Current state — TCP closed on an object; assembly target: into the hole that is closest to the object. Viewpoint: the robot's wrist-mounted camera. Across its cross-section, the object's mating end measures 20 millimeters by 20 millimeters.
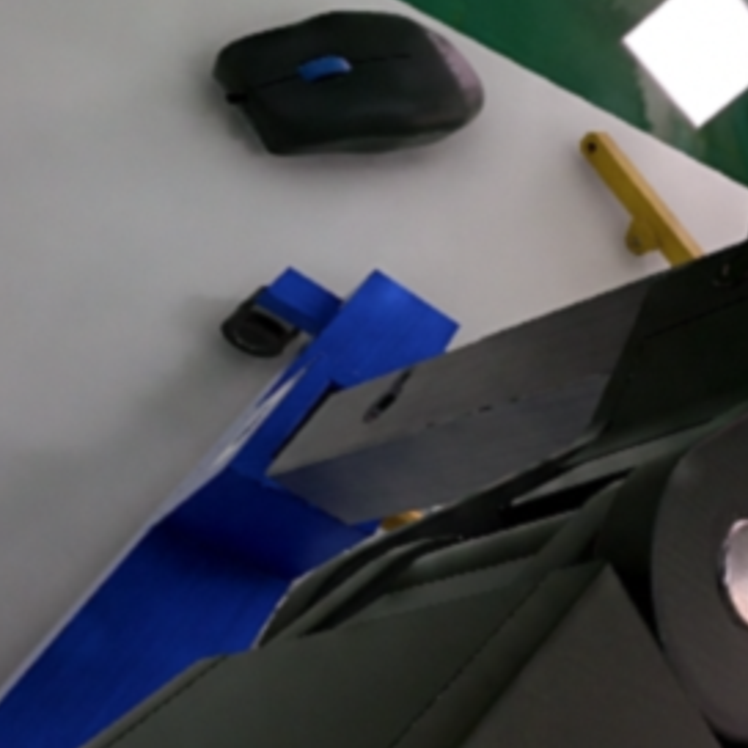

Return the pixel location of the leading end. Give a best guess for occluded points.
x=340, y=459
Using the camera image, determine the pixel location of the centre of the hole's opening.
x=346, y=441
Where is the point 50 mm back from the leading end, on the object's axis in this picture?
x=493, y=415
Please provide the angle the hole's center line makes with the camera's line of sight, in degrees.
29°
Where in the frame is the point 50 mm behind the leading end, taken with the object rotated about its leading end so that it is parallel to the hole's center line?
x=475, y=365
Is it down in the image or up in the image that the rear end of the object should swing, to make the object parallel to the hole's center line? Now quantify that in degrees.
Up, 7°
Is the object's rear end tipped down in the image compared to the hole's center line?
Yes
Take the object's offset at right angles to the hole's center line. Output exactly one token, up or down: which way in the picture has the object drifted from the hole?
down
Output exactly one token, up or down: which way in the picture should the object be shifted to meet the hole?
up
